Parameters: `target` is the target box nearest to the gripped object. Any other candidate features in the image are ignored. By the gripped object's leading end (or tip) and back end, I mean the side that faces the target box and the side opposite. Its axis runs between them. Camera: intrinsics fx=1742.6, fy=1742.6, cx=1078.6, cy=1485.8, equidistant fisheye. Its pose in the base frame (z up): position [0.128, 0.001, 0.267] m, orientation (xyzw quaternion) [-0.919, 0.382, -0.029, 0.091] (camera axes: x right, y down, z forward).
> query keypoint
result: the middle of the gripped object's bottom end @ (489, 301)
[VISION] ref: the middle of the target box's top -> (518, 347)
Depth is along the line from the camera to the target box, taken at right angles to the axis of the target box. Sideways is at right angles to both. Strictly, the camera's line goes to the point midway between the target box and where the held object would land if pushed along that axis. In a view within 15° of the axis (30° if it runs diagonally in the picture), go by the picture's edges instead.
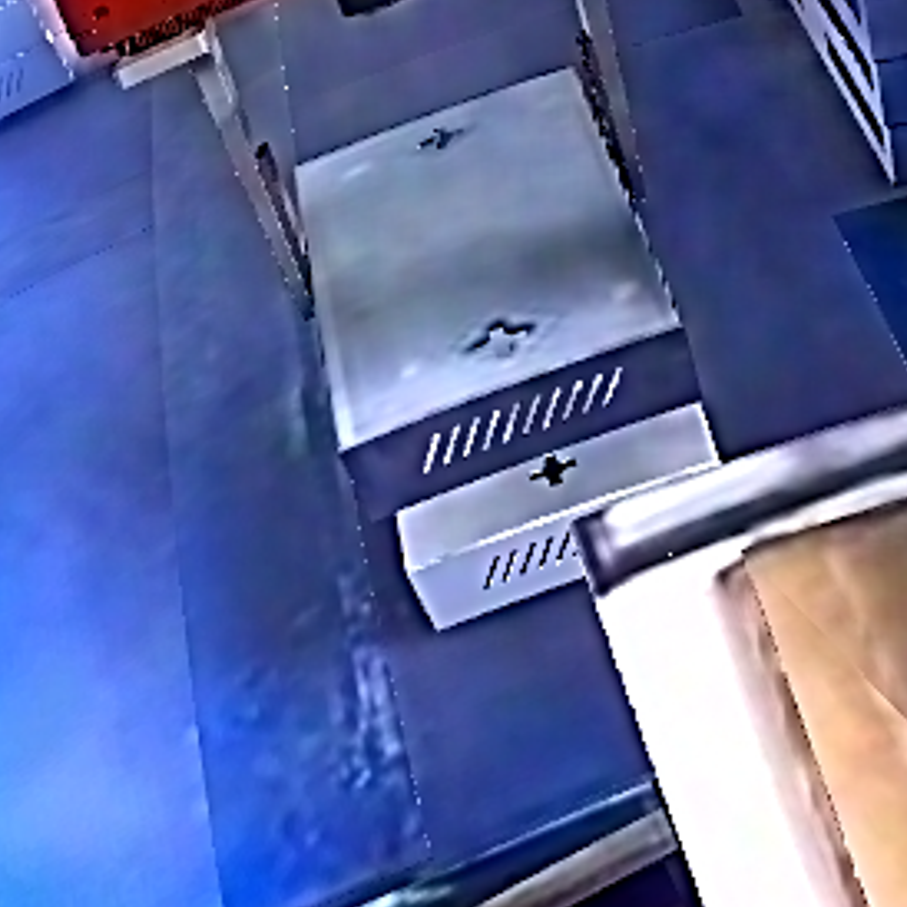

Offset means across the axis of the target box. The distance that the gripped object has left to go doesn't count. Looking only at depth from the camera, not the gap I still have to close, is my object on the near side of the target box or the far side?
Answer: It's on the near side.
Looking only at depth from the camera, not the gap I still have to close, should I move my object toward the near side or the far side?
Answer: Toward the far side.
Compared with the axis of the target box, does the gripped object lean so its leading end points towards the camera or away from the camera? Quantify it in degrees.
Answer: 2 deg towards
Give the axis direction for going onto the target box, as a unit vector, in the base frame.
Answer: [0.00, 0.00, -1.00]
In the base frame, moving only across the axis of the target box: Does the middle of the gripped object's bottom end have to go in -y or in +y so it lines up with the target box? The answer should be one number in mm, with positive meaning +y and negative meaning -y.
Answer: 5
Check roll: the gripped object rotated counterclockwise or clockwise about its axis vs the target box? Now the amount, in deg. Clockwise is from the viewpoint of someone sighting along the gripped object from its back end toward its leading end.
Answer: 2 deg counterclockwise
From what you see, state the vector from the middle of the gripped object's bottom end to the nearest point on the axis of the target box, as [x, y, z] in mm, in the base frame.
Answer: [5.4, 5.0, 0.0]
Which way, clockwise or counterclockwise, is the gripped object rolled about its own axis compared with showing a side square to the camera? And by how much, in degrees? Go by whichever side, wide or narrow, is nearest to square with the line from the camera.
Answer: 2 deg clockwise
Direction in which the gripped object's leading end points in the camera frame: [0.02, 0.23, 0.97]
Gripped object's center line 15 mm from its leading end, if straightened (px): (476, 265)
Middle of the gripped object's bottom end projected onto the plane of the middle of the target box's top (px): (513, 362)
